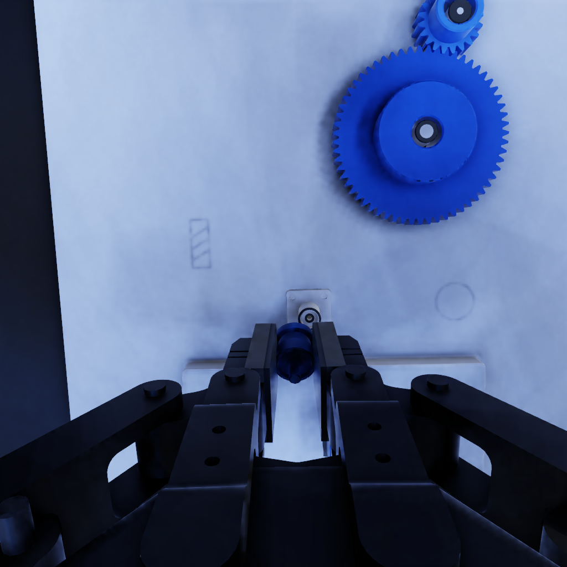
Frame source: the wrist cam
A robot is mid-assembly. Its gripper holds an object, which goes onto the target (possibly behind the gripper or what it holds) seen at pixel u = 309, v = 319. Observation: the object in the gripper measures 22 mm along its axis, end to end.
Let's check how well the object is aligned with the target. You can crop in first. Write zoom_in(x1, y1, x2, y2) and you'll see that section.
zoom_in(240, 280, 360, 400)
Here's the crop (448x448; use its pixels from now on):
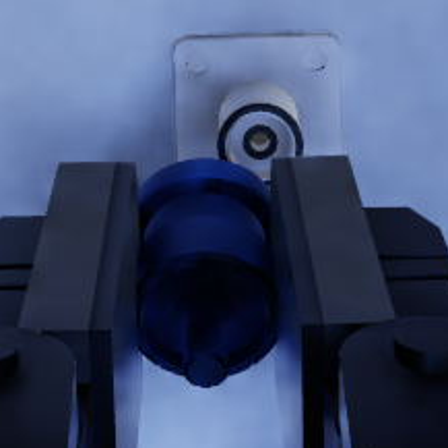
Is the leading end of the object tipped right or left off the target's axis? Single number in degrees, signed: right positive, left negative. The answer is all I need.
-1.2
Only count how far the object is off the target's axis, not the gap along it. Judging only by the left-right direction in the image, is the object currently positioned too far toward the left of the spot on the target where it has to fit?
Yes
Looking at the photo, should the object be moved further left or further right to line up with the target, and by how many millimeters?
Further right, 5.4 mm
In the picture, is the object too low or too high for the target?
It's too low in the picture.
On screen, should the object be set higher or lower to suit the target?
higher
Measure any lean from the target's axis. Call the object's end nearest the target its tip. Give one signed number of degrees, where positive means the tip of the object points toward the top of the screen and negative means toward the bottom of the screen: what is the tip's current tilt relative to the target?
20.3
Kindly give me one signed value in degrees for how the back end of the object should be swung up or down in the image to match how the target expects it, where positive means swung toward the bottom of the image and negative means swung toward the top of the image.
-20.3°
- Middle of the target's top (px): (260, 146)
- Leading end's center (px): (204, 221)
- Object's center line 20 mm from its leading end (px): (205, 354)
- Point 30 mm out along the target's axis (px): (265, 217)
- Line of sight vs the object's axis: 33.7°
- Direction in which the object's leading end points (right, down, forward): [0.02, -0.45, 0.89]
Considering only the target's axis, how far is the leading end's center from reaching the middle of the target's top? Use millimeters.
Hard to tell when looking along the axis: roughly 3 to 21 mm. A look from the side would help.
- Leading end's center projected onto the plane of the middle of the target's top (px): (205, 208)
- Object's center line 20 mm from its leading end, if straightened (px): (200, 277)
